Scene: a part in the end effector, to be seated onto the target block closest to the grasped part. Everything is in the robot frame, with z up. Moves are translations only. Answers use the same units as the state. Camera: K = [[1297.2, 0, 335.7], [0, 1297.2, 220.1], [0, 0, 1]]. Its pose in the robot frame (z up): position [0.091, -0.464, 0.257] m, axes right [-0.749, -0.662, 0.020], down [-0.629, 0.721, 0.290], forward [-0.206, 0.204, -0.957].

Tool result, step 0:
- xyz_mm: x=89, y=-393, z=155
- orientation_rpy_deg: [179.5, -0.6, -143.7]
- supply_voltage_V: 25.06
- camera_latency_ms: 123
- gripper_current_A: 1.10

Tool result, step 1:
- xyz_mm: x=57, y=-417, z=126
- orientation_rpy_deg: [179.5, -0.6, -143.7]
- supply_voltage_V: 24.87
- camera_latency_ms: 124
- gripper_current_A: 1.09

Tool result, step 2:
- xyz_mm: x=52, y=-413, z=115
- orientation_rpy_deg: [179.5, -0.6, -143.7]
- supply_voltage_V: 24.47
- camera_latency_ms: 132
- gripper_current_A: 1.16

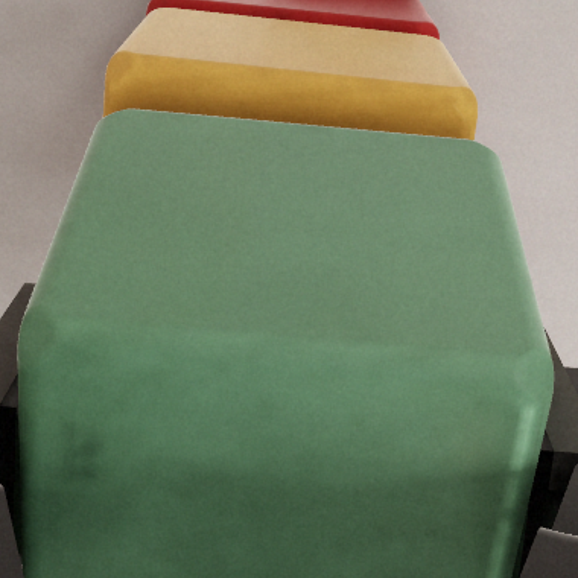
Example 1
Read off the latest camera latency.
132 ms
